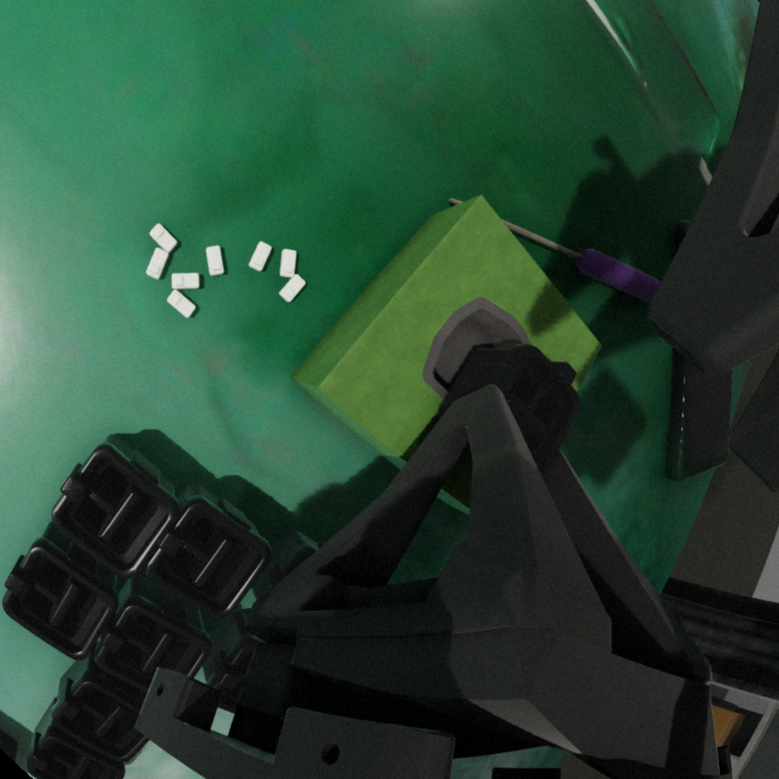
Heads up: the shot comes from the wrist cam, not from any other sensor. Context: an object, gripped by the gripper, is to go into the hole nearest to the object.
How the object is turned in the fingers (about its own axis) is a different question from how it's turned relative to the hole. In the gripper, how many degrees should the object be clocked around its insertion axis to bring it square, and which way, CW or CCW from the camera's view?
2° CW

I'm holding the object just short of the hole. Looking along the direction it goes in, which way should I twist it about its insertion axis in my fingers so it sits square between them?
Clockwise

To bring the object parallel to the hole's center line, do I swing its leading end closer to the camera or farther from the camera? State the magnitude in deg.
4 degrees farther

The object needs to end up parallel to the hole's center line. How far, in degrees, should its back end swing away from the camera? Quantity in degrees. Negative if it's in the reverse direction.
-4

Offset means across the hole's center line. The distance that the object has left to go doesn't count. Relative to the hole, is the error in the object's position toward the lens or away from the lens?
Toward the lens

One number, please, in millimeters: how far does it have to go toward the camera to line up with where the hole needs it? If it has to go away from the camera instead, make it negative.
-0.8 mm

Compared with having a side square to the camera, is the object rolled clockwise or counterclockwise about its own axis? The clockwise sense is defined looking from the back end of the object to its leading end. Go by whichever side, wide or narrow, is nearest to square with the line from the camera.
Clockwise

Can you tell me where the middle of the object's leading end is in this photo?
[483, 403]

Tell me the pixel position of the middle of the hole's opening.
[486, 368]

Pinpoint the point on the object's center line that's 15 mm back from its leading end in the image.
[516, 408]

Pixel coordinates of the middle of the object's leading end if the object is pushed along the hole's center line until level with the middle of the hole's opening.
[480, 403]
